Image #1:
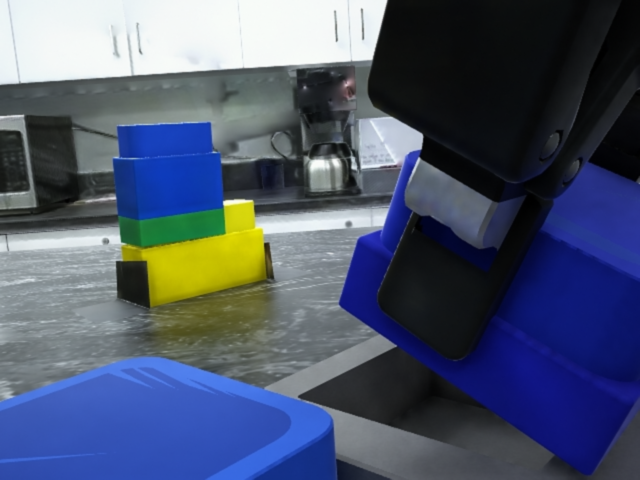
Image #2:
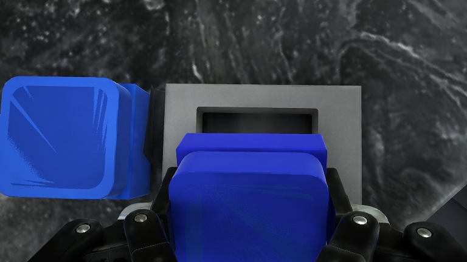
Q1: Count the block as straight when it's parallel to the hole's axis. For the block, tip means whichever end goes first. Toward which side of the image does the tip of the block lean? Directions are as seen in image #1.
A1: Left

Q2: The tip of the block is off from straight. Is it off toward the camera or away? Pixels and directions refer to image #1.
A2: away

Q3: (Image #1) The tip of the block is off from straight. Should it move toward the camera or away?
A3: toward

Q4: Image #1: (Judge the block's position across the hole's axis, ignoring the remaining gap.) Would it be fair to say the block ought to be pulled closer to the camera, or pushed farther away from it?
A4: pushed

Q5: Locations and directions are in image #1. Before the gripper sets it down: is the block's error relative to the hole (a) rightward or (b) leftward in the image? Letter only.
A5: a

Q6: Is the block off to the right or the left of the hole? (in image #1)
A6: It's off to the right.
